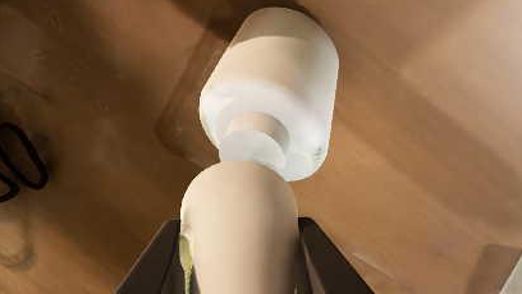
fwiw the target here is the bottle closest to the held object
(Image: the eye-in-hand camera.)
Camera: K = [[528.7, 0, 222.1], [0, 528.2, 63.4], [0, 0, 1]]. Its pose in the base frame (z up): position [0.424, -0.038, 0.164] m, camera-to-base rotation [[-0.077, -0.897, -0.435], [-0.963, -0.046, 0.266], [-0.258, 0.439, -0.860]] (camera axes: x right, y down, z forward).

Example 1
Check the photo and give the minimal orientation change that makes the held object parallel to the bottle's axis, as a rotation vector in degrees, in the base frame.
[-14, -6, 0]
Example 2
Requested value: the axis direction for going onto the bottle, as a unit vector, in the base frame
[0.00, 0.00, -1.00]
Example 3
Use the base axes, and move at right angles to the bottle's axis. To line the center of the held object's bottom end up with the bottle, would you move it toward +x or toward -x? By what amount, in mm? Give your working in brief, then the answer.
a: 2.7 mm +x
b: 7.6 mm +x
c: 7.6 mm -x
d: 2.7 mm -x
Move to the right ≈ -1.2 mm, along [-0.32, -0.95, 0.00]
Move away from the viewer ≈ -2.4 mm, along [-0.95, 0.32, 0.00]
x: -1.2 × -0.32 + -2.4 × -0.95 = 2.7 mm
=> a
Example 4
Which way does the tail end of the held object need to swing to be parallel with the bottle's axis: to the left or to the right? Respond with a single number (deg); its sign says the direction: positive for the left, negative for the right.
11
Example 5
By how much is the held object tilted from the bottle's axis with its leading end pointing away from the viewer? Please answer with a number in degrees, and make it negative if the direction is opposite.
10
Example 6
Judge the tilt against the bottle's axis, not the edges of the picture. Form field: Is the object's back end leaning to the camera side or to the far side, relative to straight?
The back end leans 10° to the camera side.
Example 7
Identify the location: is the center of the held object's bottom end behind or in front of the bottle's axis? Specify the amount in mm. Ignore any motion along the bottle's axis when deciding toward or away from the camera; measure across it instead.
2.4 mm behind
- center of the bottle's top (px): (251, 157)
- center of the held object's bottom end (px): (239, 208)
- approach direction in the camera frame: [0.26, -0.44, 0.86]
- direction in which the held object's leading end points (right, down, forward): [0.03, -0.34, 0.94]
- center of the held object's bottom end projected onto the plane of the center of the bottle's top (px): (253, 167)
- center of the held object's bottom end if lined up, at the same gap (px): (237, 198)
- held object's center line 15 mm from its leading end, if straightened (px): (220, 261)
